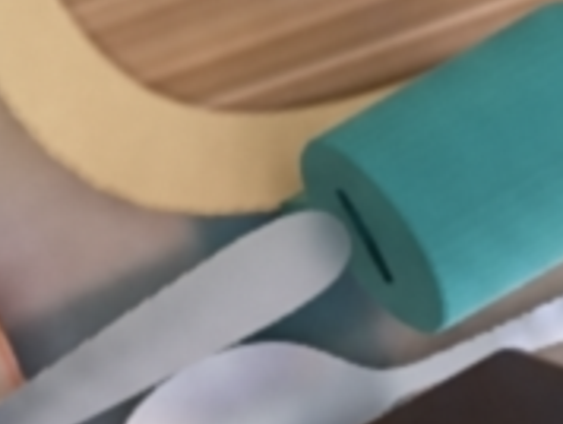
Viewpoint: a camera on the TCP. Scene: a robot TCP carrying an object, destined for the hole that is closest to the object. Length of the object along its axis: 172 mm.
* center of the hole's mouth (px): x=366, y=237
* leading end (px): x=345, y=229
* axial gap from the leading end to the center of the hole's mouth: 2.7 mm
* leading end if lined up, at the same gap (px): x=352, y=245
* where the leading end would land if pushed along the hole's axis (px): x=359, y=221
